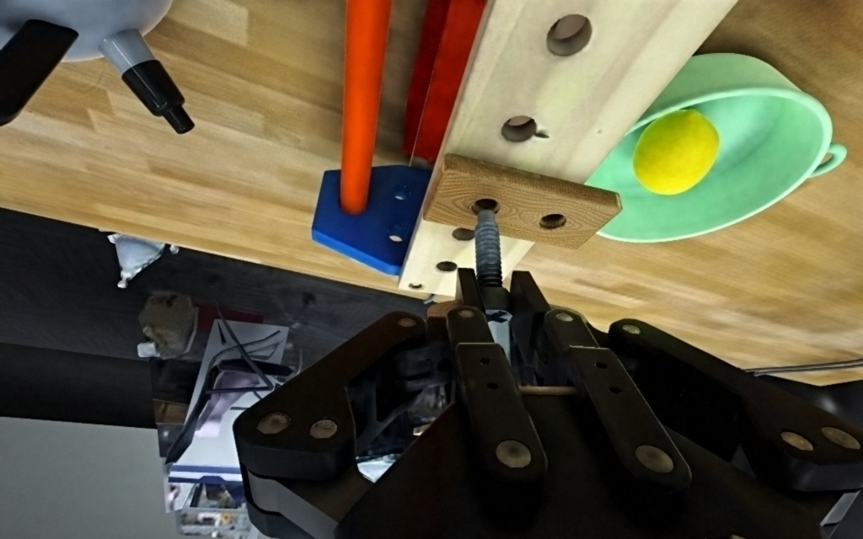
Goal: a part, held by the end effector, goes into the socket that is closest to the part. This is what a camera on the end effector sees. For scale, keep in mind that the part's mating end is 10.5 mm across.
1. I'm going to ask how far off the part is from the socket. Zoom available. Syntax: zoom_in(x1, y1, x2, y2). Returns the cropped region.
zoom_in(450, 180, 570, 300)
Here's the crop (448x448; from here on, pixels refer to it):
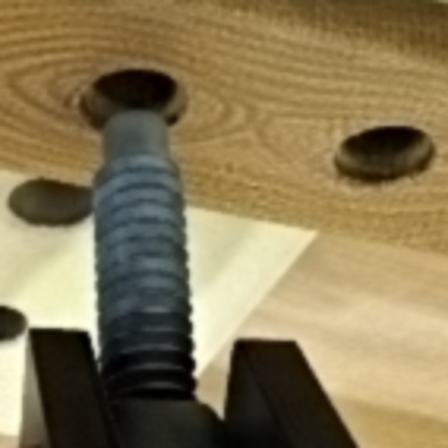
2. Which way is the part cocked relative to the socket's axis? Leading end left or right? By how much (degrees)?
1° left
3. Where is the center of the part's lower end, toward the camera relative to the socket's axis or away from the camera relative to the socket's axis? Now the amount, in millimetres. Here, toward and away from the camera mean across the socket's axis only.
2.3 mm toward
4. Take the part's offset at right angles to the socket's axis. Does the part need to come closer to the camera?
No.
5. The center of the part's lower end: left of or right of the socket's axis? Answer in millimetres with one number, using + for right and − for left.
0.1
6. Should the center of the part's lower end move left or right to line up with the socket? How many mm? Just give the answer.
0.1 mm left
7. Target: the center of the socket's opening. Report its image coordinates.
x=133, y=103
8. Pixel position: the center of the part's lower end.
x=134, y=128
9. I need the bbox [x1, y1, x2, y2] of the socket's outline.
[81, 71, 184, 134]
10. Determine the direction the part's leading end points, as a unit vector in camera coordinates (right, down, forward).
[0.02, -0.88, 0.48]
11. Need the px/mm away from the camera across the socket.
4.7
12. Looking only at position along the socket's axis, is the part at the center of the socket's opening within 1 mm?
no
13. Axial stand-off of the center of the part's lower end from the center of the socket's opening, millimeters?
5.5 mm
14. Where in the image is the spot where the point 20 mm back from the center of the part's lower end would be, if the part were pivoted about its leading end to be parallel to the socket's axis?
x=139, y=263
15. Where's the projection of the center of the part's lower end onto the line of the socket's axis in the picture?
x=134, y=138
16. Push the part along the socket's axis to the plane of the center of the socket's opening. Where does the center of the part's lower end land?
x=133, y=92
